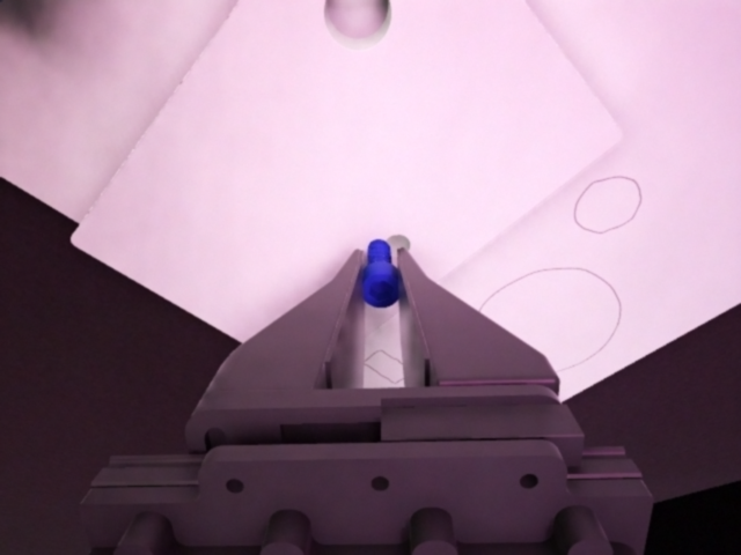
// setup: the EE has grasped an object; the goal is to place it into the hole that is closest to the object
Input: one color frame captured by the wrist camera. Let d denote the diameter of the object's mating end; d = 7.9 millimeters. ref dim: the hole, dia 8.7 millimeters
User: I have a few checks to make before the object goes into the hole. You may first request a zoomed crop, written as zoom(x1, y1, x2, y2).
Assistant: zoom(340, 210, 460, 330)
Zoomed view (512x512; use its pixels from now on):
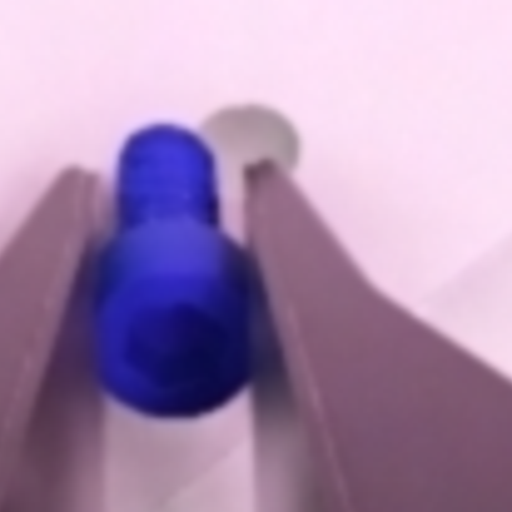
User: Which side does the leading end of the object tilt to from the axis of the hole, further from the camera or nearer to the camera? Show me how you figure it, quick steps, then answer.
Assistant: If it were straight, the object would be seen about 34° from end-on
It's seen about 27° from end-on
Its tail end leans 34 - 27 = 7° nearer to the camera, so its leading end points further from the camera
So: Further
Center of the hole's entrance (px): [244, 152]
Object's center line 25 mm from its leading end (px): [174, 326]
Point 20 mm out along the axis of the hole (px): [263, 304]
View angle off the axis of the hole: 34°
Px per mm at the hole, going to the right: 12.4
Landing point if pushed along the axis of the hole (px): [165, 158]
